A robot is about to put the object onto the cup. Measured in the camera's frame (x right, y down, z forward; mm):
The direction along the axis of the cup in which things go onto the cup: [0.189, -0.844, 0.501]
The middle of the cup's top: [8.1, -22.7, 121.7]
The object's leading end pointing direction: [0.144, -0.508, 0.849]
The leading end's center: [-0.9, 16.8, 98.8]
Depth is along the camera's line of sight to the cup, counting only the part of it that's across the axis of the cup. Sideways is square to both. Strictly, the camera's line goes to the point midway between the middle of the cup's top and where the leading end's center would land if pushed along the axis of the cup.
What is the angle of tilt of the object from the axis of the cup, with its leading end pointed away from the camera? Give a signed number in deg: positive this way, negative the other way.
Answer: 28
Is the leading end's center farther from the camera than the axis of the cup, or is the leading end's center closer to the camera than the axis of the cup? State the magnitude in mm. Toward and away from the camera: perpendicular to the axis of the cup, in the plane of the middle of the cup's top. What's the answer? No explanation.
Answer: Farther, 0.5 mm
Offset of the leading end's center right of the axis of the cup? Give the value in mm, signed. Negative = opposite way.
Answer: -0.1
